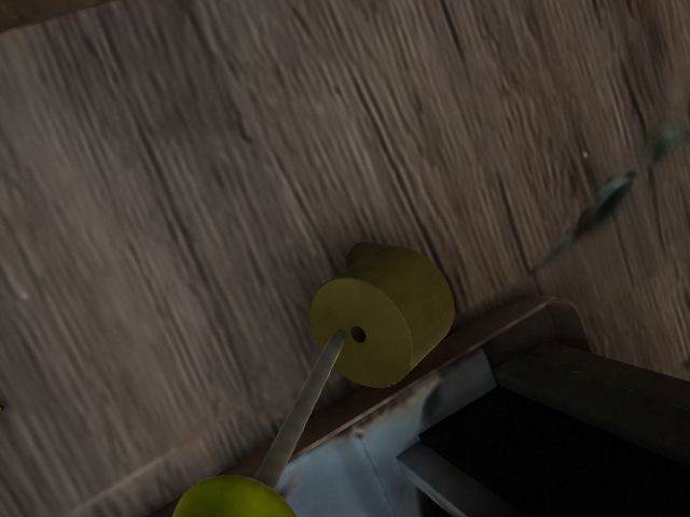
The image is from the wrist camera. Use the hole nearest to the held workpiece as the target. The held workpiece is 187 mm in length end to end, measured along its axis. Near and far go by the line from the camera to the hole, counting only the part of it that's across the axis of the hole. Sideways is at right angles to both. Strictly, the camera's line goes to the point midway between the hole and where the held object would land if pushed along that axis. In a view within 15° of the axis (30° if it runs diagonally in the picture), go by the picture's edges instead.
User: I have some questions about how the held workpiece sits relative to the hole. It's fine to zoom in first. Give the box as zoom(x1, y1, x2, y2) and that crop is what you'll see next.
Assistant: zoom(260, 280, 400, 420)
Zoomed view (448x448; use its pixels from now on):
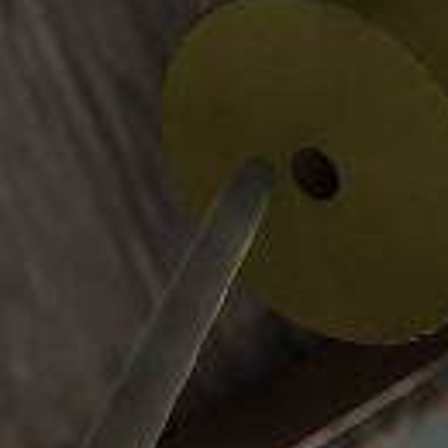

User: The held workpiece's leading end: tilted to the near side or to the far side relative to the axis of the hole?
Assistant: far side

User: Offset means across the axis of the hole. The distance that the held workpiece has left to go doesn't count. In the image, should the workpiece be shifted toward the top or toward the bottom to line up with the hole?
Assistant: Toward the bottom

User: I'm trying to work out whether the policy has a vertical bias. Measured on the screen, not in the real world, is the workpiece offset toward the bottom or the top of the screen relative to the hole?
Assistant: Top

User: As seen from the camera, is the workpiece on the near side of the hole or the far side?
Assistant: far

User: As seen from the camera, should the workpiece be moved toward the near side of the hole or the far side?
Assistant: near
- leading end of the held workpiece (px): (262, 161)
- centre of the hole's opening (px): (314, 174)
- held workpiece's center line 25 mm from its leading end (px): (212, 261)
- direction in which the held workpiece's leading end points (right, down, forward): [0.18, -0.26, 0.95]
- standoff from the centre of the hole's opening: 3 mm
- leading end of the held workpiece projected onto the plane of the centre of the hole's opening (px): (280, 147)
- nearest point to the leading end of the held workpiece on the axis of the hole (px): (296, 189)
